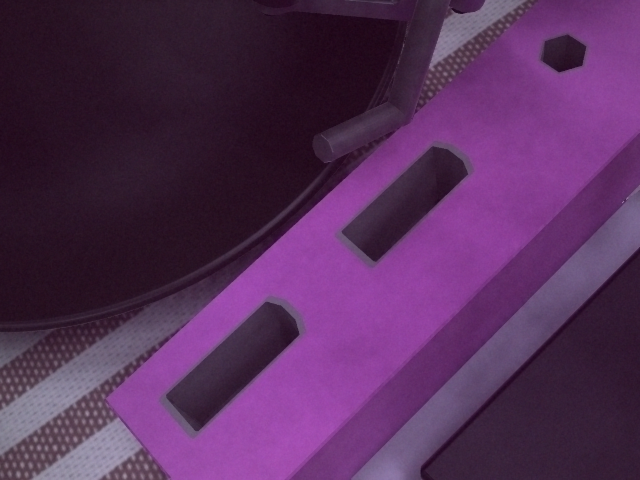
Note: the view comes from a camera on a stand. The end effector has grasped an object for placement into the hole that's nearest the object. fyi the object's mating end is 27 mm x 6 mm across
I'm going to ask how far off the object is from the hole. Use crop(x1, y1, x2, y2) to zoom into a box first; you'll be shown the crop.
crop(200, 0, 550, 350)
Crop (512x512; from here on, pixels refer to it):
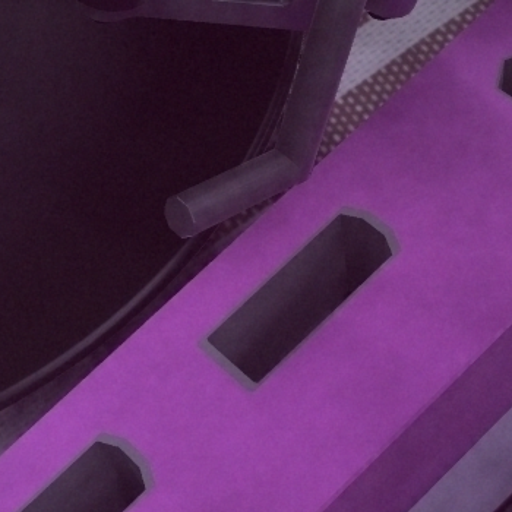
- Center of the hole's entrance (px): (303, 293)
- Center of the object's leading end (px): (239, 202)
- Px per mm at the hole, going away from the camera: 5.5
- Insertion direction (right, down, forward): [0.17, 0.42, 0.89]
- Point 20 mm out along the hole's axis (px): (291, 230)
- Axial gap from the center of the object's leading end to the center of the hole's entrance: 20.7 mm
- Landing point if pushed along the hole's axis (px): (255, 268)
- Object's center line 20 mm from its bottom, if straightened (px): (220, 123)
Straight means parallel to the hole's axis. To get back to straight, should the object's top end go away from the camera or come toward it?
Toward
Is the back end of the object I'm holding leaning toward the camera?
No.
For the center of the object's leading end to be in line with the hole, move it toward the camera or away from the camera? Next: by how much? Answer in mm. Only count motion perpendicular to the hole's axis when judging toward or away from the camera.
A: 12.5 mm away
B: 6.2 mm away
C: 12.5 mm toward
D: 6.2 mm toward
D
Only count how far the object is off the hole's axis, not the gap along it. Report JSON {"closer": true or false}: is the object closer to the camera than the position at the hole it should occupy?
{"closer": false}
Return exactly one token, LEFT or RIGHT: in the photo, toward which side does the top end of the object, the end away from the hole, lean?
RIGHT
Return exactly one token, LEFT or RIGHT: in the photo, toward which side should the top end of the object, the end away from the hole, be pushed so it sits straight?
LEFT
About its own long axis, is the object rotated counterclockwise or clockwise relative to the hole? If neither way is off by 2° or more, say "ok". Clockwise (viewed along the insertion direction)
ok
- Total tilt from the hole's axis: 27.3°
